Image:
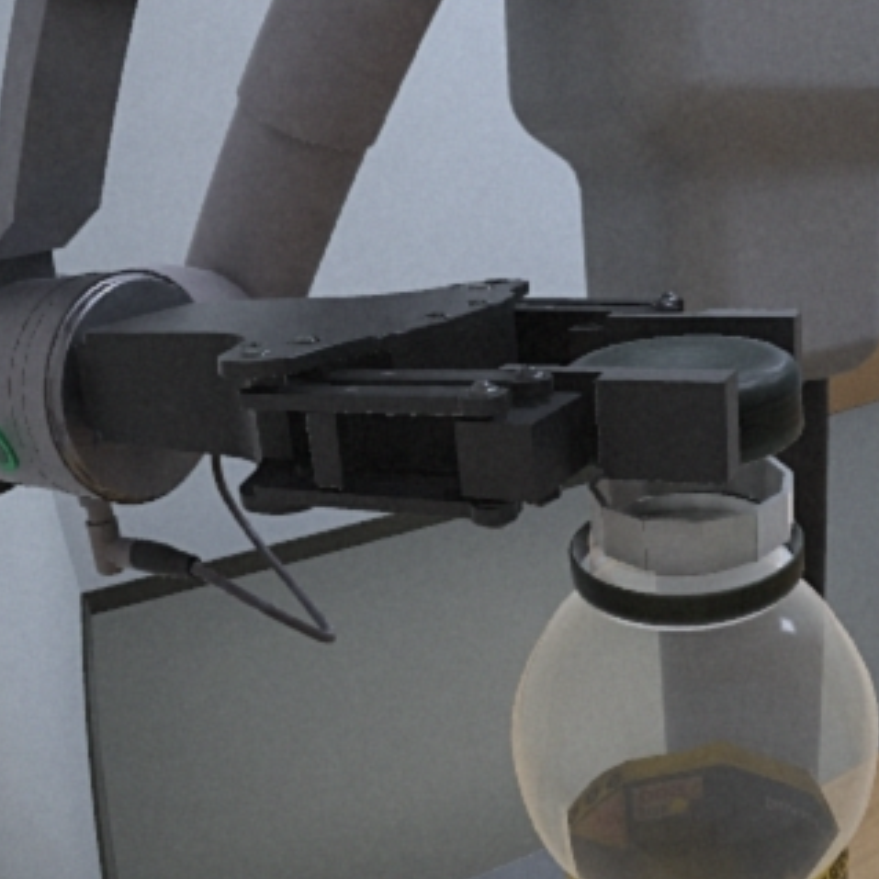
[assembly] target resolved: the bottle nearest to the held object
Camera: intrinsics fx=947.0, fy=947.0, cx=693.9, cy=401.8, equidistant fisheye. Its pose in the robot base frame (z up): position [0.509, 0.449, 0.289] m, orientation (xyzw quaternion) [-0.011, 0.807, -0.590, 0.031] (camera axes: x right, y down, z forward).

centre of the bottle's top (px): (690, 479)
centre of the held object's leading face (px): (681, 431)
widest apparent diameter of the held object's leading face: 243 px
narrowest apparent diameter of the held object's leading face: 78 px
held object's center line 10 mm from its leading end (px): (677, 375)
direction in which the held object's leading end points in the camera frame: [0.06, 0.96, 0.29]
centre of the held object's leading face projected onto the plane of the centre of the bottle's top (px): (683, 477)
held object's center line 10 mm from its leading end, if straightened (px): (679, 375)
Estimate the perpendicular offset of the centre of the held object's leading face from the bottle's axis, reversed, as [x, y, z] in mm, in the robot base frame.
[-1.3, 0.8, 0.0]
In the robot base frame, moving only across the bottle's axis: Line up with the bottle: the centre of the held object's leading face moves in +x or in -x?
-x
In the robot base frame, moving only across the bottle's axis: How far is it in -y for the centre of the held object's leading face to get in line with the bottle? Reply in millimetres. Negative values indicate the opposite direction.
-0.8
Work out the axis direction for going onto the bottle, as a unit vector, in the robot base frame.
[0.00, 0.00, -1.00]
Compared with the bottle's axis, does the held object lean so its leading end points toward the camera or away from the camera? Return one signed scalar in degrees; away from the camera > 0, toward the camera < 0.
-1
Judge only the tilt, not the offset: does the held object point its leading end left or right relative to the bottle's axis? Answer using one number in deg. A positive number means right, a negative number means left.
1
